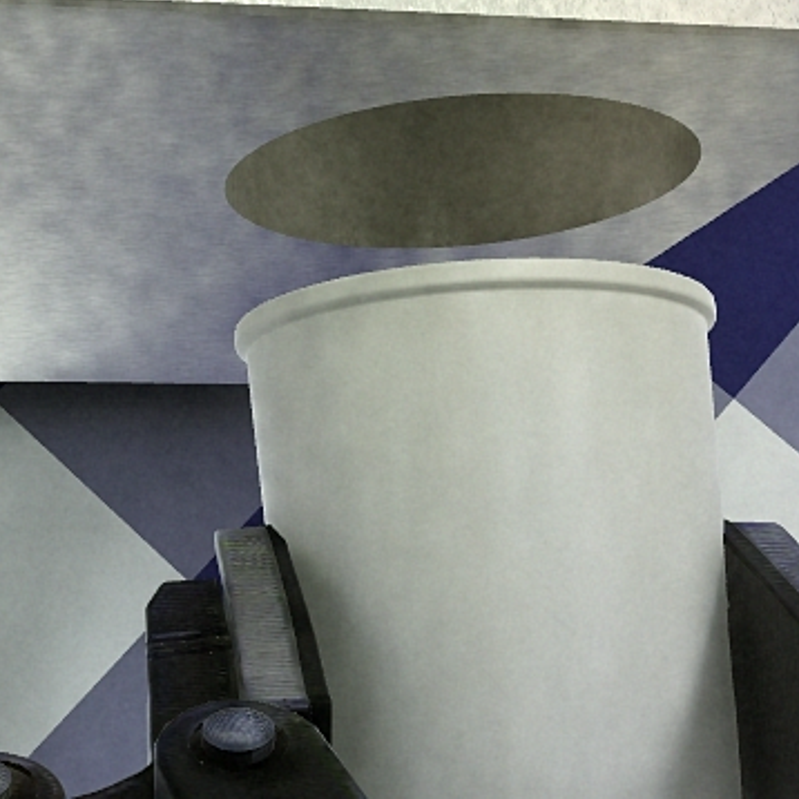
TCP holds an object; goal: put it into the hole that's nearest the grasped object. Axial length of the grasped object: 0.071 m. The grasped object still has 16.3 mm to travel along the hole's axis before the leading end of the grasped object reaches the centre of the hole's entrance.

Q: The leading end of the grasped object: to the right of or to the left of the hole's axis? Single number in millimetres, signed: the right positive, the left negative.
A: -0.1
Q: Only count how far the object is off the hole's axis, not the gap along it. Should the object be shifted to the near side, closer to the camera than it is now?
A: No
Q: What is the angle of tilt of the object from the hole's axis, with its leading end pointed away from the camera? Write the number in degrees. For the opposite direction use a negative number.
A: -1
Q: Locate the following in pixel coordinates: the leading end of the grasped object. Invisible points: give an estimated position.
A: [468, 320]
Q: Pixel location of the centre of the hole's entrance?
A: [457, 180]
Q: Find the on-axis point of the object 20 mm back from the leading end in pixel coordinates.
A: [486, 523]
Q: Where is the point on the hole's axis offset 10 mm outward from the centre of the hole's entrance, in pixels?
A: [465, 272]
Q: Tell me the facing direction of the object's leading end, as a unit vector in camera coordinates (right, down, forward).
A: [-0.02, -0.96, 0.28]
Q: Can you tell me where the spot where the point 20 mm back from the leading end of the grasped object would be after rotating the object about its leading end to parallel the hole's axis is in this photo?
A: [486, 523]
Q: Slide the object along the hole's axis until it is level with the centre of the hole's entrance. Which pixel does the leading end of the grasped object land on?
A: [454, 165]
